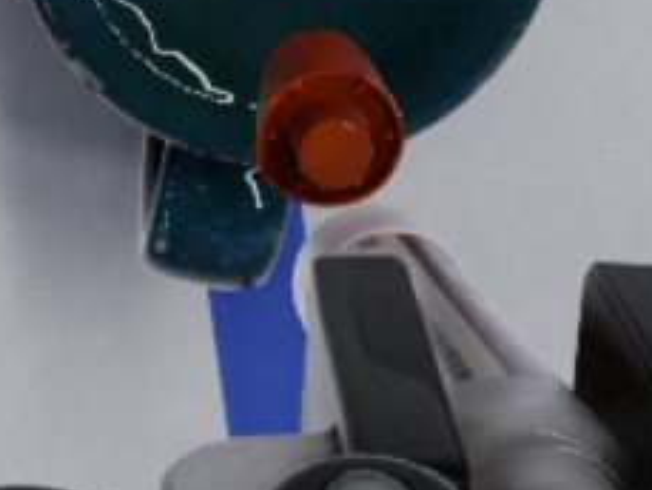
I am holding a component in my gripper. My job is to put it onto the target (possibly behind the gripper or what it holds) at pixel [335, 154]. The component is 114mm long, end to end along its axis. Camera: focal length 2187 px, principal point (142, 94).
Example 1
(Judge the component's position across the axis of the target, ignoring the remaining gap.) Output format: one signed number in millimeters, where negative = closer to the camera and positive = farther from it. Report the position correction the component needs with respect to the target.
-6
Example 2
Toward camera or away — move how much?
6 mm toward the camera.
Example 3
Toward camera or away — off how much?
6 mm away from the camera.
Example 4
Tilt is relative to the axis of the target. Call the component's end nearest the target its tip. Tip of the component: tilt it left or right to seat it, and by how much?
Right by 4°
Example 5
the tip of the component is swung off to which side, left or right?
left
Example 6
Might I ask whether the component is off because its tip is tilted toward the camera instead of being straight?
No
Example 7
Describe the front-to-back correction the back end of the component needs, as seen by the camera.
Leaning away from the camera
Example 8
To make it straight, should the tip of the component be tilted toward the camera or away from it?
The tip should be tilted 12° toward the camera.
